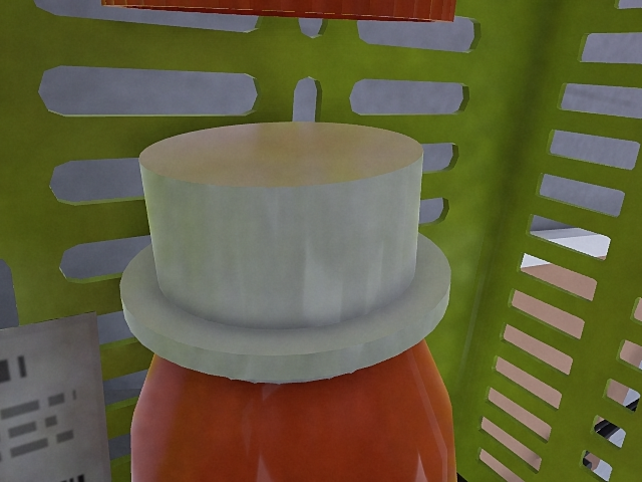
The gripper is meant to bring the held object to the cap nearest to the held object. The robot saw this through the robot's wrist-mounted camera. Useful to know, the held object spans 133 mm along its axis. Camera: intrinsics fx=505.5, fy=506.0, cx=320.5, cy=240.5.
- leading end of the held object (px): (283, 146)
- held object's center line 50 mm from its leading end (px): (296, 452)
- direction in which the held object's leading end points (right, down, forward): [-0.01, -0.92, -0.39]

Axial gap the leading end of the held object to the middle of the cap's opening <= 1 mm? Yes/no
no
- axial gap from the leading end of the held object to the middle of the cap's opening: 14.9 mm
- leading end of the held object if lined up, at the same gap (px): (281, 140)
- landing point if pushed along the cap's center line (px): (285, 14)
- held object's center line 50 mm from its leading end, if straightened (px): (279, 452)

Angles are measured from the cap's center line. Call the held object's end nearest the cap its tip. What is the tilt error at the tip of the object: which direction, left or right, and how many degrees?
Left, 3°

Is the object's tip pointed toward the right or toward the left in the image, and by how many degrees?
Toward the left, 3°

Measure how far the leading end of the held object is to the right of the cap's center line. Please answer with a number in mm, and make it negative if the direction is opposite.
0.3

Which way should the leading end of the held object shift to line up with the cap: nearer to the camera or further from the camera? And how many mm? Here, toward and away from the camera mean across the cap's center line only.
Hard to tell from this view: probably between 18.0 mm nearer and 12.0 mm further. I'd look again from closer, or from another side.
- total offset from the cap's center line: 3.4 mm
